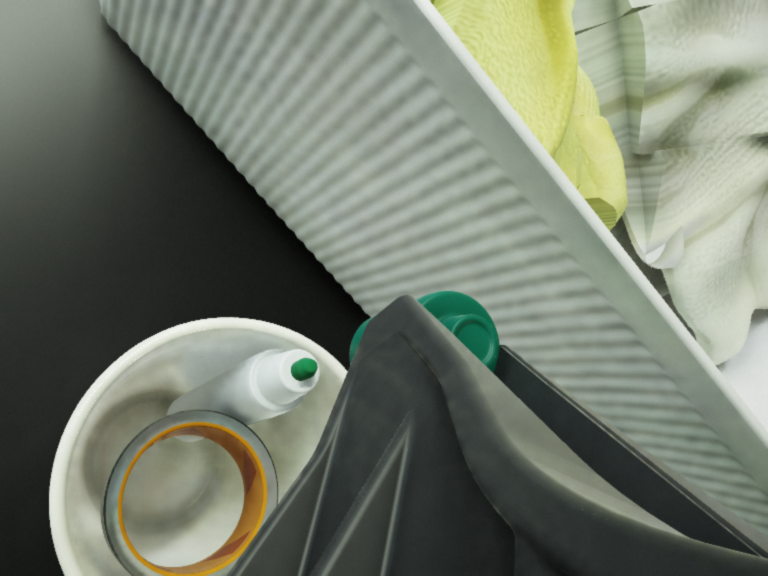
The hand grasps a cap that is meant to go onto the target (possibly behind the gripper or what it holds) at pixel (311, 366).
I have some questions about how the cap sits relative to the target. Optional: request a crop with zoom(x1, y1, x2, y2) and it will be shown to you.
zoom(280, 260, 460, 440)
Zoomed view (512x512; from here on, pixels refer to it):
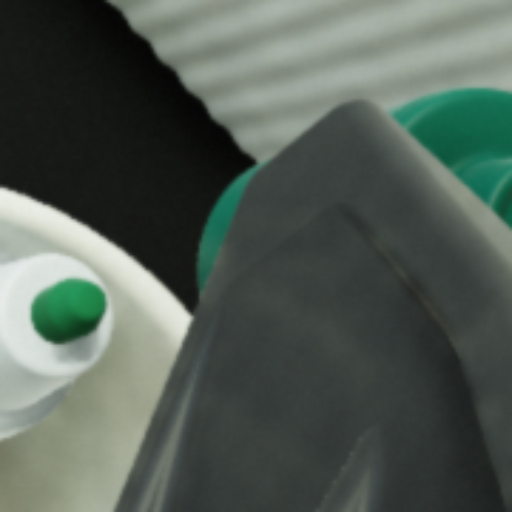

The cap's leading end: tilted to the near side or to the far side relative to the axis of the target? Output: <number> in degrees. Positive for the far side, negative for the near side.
0

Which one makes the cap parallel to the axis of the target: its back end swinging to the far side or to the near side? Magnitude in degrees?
0°

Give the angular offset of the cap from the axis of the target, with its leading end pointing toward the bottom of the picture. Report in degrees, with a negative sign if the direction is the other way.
+1

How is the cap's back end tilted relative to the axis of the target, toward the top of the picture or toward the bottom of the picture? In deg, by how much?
1° up

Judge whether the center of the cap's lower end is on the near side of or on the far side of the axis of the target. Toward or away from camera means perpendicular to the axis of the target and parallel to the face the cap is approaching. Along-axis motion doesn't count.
far side

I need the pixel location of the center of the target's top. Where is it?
(90, 302)

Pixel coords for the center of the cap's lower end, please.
(305, 275)

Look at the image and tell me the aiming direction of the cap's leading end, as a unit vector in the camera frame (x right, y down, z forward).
[-0.46, 0.18, 0.87]

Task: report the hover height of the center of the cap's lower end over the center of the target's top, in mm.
35.1

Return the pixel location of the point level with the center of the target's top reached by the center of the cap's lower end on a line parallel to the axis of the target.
(110, 308)
